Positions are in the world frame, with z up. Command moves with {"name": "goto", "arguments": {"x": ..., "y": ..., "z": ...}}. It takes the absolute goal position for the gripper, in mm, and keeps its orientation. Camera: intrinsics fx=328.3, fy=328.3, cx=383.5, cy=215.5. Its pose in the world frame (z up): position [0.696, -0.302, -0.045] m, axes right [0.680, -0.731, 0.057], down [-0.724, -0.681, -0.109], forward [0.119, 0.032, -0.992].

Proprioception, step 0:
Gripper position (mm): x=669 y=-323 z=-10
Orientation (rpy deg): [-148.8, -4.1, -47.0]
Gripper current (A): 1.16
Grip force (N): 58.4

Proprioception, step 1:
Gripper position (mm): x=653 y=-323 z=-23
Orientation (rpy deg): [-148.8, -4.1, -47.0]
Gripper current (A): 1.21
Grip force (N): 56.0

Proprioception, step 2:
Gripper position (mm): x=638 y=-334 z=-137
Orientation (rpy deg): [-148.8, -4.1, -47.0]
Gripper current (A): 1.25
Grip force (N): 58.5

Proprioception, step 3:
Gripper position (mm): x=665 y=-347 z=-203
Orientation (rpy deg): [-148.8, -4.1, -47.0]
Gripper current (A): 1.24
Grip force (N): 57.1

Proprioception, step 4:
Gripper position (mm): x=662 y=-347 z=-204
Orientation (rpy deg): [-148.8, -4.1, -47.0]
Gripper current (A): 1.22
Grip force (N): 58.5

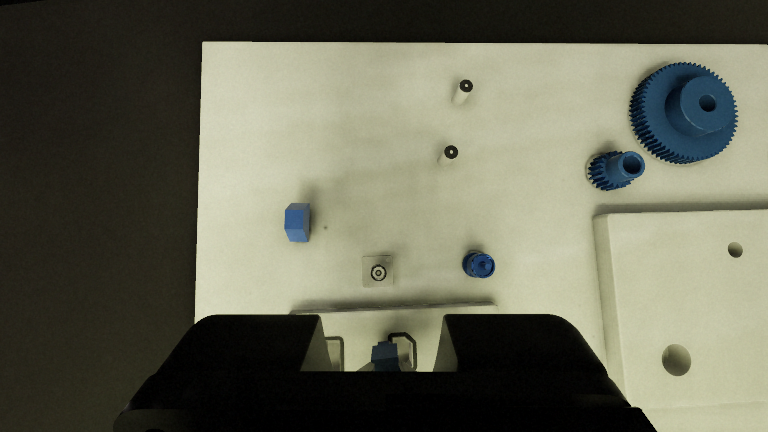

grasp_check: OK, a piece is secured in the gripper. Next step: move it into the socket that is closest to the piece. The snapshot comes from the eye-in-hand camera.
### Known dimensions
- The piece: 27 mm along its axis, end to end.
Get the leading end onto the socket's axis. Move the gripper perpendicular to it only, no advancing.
{"name": "goto", "arguments": {"x": 667, "y": -354, "z": -204}}

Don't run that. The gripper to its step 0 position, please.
{"name": "goto", "arguments": {"x": 669, "y": -323, "z": -10}}

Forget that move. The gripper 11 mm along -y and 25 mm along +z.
{"name": "goto", "arguments": {"x": 662, "y": -358, "z": -179}}
